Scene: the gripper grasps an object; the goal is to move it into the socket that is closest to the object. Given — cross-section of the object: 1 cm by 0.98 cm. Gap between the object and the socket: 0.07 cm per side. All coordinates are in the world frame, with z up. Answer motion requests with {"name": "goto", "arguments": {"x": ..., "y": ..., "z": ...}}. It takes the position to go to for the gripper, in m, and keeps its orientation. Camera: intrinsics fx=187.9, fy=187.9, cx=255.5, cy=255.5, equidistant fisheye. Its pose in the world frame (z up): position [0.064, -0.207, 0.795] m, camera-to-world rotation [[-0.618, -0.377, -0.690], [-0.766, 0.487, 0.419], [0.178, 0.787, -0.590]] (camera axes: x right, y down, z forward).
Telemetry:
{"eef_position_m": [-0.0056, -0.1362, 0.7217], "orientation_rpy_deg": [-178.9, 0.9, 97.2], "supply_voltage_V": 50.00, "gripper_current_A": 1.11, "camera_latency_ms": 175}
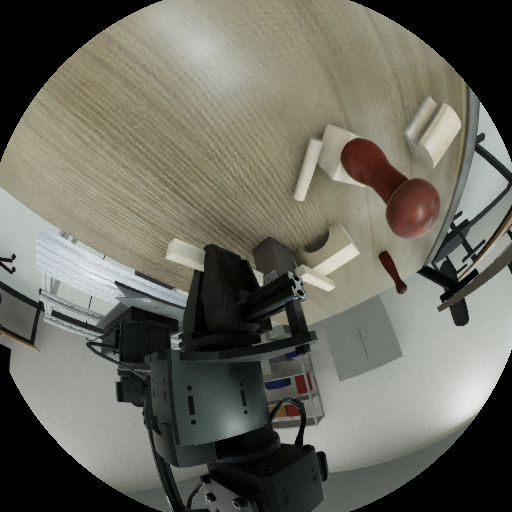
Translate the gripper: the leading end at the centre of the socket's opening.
{"name": "goto", "arguments": {"x": -0.0211, "y": -0.1385, "z": 0.7168}}
